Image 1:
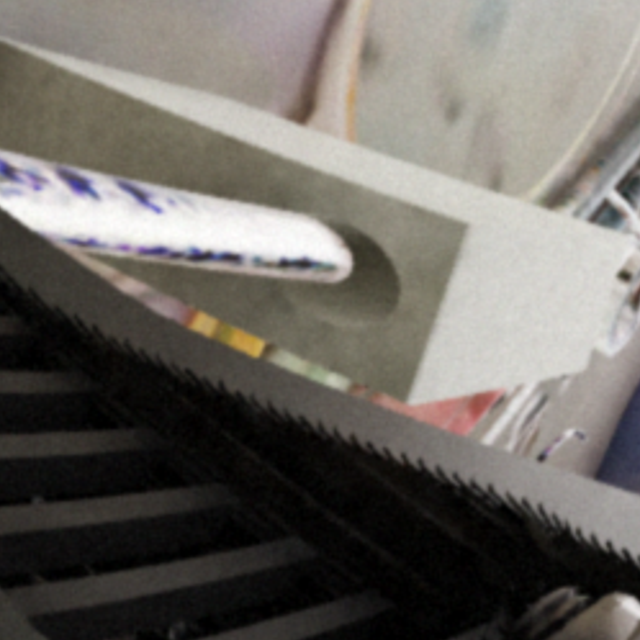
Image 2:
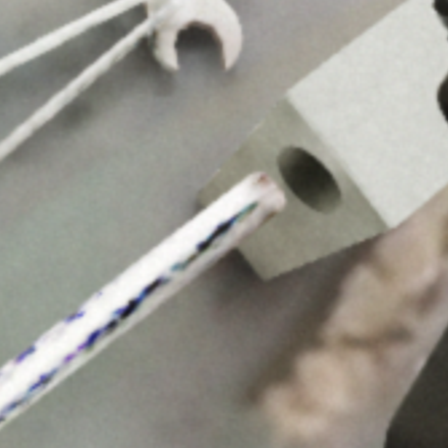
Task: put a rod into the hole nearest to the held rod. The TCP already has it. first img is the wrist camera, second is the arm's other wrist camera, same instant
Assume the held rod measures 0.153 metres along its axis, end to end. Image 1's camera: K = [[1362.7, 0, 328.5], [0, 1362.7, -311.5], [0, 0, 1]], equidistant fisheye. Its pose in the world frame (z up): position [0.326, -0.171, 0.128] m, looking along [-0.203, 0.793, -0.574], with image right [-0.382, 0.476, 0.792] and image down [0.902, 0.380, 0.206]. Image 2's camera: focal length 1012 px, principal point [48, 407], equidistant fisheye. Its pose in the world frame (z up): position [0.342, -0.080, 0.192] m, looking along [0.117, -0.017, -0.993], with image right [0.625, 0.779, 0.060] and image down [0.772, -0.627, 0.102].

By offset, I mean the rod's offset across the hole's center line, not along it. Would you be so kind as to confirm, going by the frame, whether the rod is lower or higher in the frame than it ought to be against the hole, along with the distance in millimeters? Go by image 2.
Higher, 2.3 mm

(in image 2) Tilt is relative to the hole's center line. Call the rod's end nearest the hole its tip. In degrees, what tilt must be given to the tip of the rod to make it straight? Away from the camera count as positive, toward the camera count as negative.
+5.9°
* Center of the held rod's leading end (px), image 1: [309, 247]
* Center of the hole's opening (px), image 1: [329, 270]
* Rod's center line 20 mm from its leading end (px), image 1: [191, 228]
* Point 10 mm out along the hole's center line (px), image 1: [283, 268]
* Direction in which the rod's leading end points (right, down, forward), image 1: [0.55, 0.41, 0.73]
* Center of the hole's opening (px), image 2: [308, 180]
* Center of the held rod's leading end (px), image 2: [271, 188]
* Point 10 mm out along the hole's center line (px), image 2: [253, 224]
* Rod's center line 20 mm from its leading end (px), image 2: [154, 278]
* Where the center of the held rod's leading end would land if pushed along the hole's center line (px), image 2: [296, 168]
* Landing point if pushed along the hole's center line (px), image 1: [329, 248]
